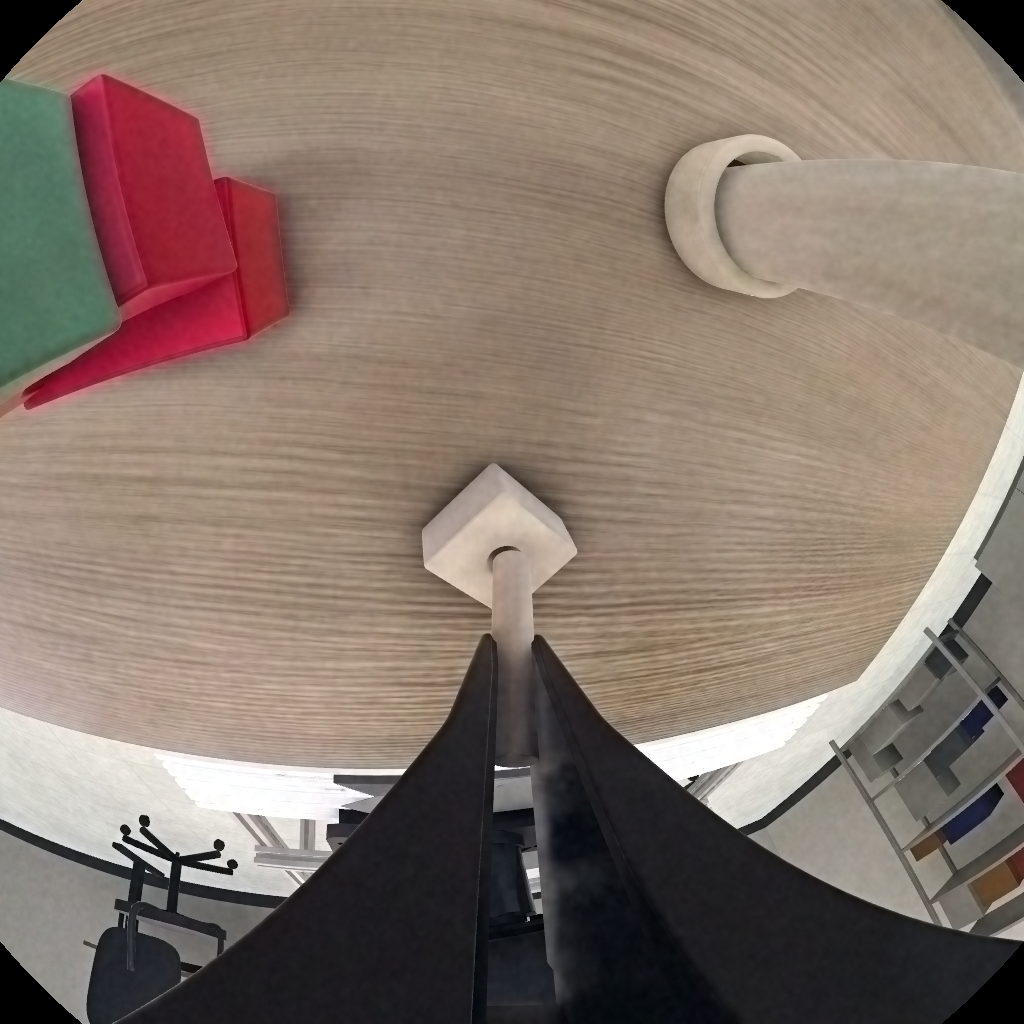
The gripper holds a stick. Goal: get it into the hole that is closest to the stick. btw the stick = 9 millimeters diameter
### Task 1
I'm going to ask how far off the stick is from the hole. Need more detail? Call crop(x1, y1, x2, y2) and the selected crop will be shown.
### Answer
crop(400, 480, 630, 710)
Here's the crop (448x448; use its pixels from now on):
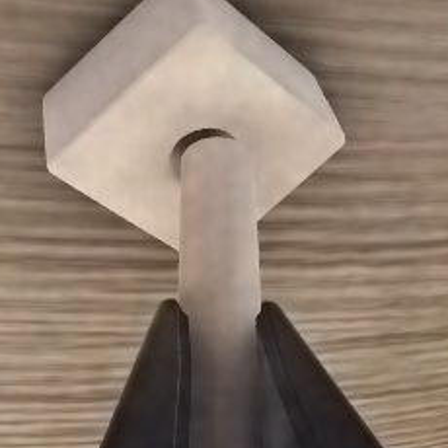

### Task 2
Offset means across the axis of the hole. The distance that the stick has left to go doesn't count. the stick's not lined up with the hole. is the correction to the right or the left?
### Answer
to the left

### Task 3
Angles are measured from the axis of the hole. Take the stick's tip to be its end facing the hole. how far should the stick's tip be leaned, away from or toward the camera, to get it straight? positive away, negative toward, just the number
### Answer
+8°

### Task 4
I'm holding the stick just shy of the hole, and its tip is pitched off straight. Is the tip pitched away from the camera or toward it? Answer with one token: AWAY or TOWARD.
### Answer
TOWARD

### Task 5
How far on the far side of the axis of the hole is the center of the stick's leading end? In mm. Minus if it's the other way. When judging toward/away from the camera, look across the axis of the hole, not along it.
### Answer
-4.1

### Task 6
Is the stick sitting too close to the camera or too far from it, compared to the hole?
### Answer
Too close

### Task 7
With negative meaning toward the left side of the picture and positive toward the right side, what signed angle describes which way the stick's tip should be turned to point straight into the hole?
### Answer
-13°

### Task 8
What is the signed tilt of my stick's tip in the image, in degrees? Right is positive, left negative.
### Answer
13°
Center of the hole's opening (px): [205, 160]
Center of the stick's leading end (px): [217, 159]
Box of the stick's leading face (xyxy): [181, 135, 253, 182]
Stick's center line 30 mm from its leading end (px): [220, 377]
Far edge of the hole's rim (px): [214, 185]
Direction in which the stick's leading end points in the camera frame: [-0.01, -0.68, 0.73]

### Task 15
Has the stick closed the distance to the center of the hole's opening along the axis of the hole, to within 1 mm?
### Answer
No
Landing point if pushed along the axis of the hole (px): [208, 133]
